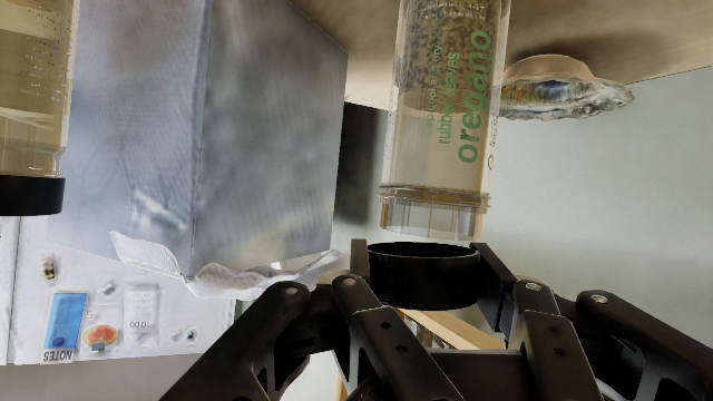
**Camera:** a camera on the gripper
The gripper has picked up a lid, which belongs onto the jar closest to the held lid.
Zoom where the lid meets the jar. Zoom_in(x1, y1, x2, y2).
zoom_in(330, 140, 510, 320)
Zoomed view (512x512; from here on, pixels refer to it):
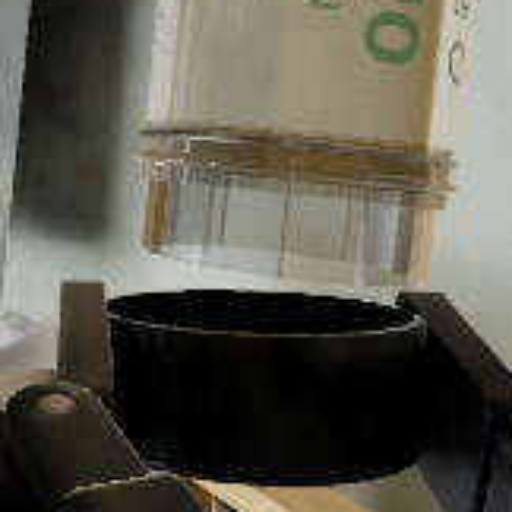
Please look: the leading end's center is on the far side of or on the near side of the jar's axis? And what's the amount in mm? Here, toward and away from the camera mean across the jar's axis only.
Can't tell exactly from this view: probably between 23.0 mm to the near side and 0.0 mm. A closer look or another angle would help.
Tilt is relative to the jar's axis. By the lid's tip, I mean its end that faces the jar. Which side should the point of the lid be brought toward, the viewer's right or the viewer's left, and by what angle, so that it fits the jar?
The viewer's right, 5°
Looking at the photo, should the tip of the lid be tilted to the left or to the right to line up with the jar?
To the right.
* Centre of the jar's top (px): (280, 264)
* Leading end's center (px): (254, 309)
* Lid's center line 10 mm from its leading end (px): (253, 374)
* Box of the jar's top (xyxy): [143, 244, 426, 288]
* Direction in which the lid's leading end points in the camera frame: [0.01, -1.00, -0.01]
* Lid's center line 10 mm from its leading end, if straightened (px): (247, 373)
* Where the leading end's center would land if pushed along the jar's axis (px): (259, 263)
